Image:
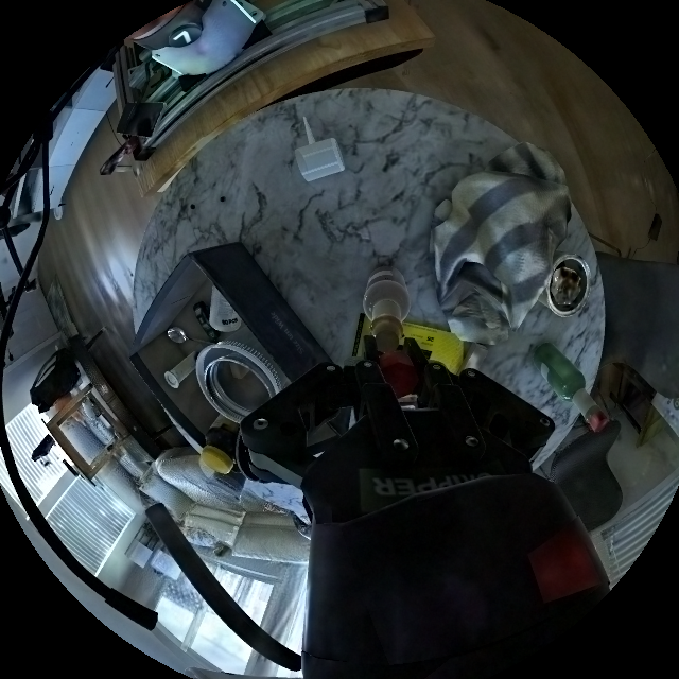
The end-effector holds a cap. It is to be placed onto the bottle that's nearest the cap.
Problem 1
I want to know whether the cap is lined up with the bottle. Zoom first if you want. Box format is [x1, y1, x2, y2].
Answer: [340, 300, 450, 410]
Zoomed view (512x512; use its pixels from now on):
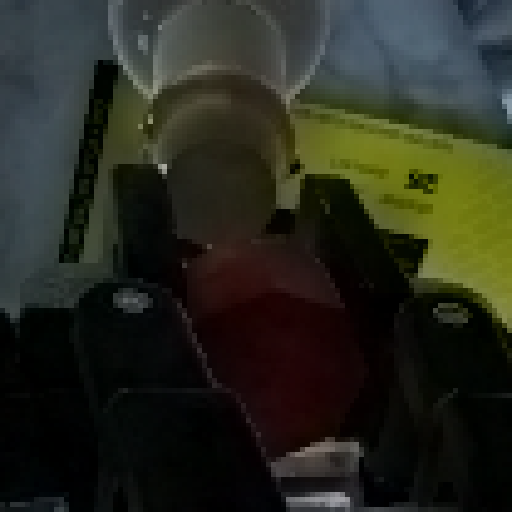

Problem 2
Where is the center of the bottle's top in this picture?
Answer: (217, 195)

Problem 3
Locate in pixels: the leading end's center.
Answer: (249, 320)

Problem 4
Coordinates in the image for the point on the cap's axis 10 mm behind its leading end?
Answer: (263, 361)

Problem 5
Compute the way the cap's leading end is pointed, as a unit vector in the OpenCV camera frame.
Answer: [0.01, -0.38, 0.92]

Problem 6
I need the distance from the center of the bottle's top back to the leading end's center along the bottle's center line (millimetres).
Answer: 34 mm

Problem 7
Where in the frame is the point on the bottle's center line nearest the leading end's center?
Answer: (215, 314)

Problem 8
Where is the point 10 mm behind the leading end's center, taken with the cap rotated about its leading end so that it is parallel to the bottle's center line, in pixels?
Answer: (250, 365)

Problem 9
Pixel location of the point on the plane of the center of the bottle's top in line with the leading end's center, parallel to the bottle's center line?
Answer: (246, 200)

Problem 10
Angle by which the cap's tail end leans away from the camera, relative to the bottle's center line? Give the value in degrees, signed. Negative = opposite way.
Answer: -3

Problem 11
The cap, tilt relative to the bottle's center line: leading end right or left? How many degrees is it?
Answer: Left, 9 degrees

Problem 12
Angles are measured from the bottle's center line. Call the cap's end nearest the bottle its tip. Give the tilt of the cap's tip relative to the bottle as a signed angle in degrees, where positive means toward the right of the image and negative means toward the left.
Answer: -9°

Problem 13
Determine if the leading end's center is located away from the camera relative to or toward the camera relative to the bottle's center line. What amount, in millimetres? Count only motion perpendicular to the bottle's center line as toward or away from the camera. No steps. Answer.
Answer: Away, 1 mm
